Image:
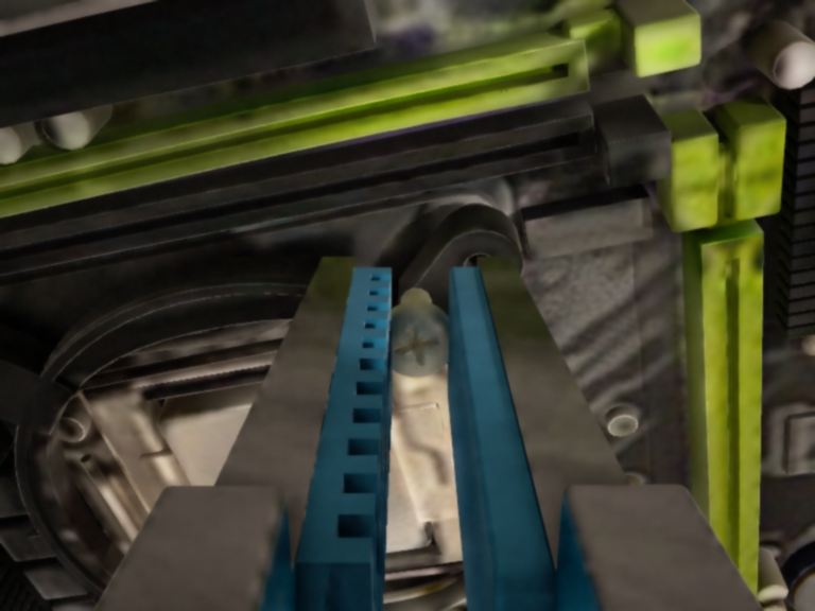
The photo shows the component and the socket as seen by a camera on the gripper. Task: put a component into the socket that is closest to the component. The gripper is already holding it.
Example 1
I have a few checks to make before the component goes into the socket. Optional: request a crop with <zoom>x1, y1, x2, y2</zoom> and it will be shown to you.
<zoom>290, 250, 550, 510</zoom>
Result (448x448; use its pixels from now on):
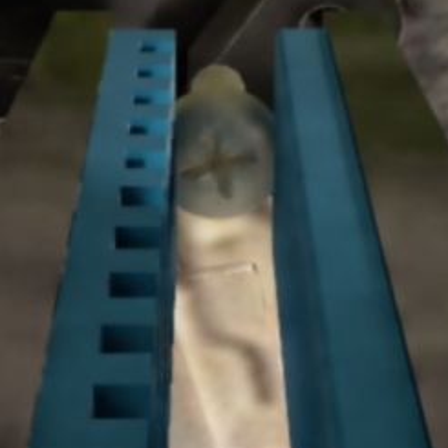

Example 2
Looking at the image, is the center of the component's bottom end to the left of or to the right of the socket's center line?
Left

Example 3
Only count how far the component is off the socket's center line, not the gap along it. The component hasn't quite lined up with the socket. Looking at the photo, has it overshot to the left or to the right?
It has overshot to the left.

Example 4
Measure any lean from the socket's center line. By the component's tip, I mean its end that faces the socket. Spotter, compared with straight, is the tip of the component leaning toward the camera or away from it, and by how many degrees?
Away from the camera, 16°

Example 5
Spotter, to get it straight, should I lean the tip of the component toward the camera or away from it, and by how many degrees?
Toward the camera, 16°

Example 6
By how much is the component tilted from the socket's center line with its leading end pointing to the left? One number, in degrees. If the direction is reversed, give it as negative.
+1

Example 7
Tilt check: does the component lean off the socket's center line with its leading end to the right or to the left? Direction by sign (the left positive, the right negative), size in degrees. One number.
+1
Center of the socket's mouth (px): [327, 30]
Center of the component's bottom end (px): [217, 88]
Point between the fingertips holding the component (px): [217, 140]
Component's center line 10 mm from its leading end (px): [218, 135]
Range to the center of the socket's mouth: 10.7 cm
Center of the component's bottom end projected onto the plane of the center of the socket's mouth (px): [216, 32]
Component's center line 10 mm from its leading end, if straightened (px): [218, 171]
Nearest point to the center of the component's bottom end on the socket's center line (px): [335, 87]
